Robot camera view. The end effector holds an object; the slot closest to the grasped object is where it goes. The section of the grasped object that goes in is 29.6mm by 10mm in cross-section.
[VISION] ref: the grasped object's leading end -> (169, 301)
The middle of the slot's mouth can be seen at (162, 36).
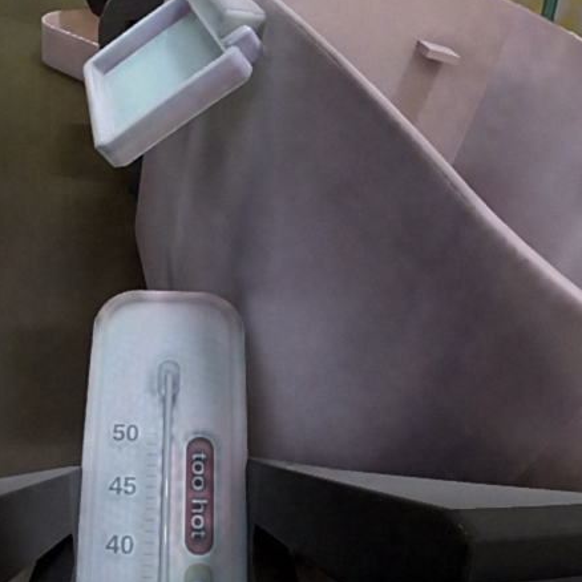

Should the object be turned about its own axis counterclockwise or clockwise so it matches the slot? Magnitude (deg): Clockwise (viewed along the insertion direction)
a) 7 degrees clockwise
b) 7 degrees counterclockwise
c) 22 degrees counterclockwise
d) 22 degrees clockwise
a
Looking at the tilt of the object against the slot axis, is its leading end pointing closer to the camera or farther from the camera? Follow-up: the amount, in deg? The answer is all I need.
16 degrees closer
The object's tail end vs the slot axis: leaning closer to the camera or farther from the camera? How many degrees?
16 degrees farther
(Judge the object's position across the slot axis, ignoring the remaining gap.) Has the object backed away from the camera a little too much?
Yes
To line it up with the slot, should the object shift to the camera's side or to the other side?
the camera's side
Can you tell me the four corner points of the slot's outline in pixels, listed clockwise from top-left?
(125, 19), (202, 29), (197, 53), (122, 44)
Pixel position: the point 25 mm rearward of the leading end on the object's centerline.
(166, 412)
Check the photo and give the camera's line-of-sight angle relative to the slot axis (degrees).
17
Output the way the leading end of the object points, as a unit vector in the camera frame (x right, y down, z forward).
[0.01, -0.91, 0.42]
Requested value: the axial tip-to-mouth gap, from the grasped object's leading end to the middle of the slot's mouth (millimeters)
155.1
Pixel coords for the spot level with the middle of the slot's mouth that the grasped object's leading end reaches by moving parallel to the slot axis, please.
(176, 56)
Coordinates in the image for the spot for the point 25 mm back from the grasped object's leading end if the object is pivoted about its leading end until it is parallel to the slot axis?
(168, 392)
